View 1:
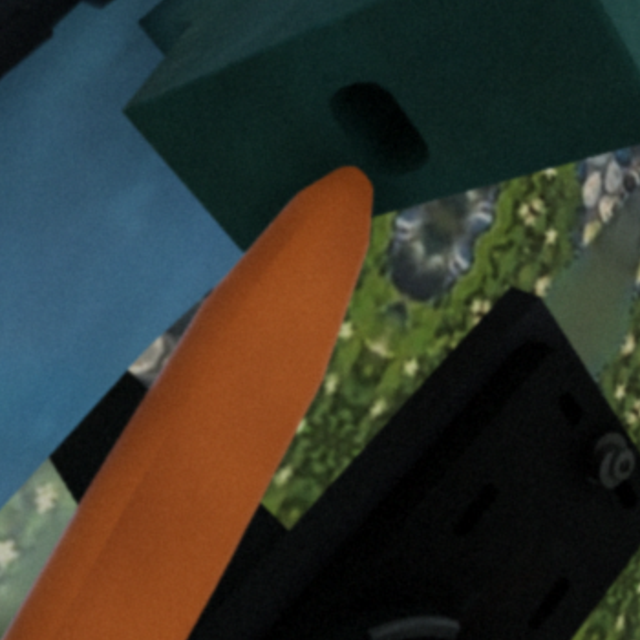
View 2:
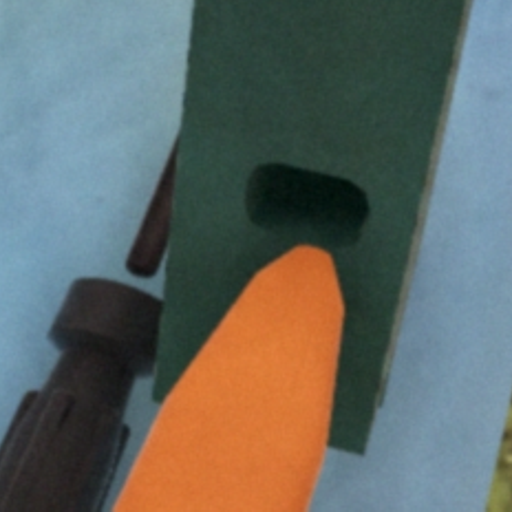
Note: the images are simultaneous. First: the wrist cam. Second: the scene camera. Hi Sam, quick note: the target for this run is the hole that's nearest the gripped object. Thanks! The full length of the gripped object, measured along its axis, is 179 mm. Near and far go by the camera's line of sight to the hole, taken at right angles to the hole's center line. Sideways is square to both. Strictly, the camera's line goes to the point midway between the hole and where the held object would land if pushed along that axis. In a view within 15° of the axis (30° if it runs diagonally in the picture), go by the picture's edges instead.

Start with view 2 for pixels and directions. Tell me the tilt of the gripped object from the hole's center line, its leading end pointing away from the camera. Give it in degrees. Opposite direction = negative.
-5
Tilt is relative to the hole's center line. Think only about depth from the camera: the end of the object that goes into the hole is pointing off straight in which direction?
Toward the camera
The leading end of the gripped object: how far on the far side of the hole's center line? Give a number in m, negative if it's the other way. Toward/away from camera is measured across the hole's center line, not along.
+0.0033
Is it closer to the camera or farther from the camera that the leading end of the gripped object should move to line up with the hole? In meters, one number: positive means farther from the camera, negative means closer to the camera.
-0.0033
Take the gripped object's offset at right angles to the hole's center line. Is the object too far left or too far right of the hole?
right
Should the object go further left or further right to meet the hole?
left
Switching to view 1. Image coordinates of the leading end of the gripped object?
x=353, y=181
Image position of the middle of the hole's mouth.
x=379, y=130
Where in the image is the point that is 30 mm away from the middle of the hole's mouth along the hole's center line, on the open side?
x=303, y=289
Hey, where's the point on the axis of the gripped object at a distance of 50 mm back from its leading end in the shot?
x=167, y=510
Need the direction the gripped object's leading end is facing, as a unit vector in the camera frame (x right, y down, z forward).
[0.39, -0.64, 0.66]
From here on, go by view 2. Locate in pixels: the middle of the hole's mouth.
x=306, y=205
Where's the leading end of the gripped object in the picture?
x=311, y=263
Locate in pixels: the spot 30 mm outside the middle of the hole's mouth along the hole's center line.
x=237, y=347
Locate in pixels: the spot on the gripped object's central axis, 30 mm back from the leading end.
x=238, y=445
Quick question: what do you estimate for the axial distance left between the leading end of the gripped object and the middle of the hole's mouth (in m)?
0.0063 m
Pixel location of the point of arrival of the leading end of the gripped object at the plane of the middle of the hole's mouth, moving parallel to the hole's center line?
x=322, y=237
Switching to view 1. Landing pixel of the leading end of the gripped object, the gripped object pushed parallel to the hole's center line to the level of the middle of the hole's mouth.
x=367, y=152
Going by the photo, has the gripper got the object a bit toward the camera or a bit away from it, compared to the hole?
A bit away from the camera, 4.9 mm.
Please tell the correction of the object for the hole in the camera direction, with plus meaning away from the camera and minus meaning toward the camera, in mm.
-4.9 mm
